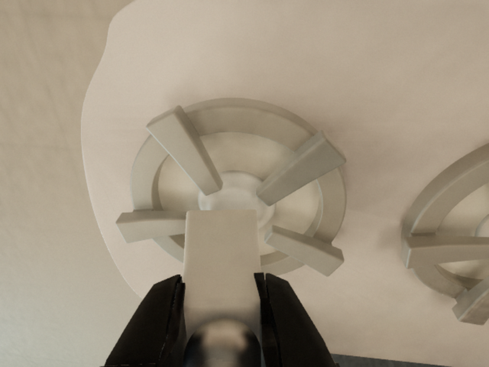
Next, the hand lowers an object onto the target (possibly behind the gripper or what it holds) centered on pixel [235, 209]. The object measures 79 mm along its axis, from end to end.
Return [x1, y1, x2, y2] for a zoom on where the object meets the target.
[70, 67, 370, 367]
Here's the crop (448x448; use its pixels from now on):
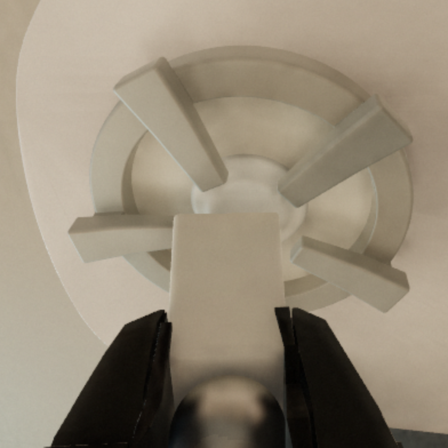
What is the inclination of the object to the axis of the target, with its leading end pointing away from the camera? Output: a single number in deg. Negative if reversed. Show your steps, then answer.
If it were straight, the object would be seen about 46° from end-on
It's seen about 34° from end-on
Its rear end leans 46 - 34 = 12° nearer to the camera, so its leading end points further from the camera
=> 12
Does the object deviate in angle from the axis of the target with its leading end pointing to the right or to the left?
Left
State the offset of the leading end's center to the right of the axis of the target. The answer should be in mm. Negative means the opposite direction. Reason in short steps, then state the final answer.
Leading end at (227, 257), target at (247, 212)
Gap along the axis ≈ 26.3 mm
Pushed straight on, it lands at (237, 211)
Its miss has a component of 10.3 px to the left
Scale that way ≈ 2.46 px/mm
Offset = 10.3 / 2.46 = 4.2 mm
=> -4.2
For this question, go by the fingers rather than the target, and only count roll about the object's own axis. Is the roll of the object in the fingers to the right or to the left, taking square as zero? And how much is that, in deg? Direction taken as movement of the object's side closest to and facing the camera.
1° right
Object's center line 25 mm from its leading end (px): (228, 303)
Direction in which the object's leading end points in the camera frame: [-0.07, -0.39, 0.92]
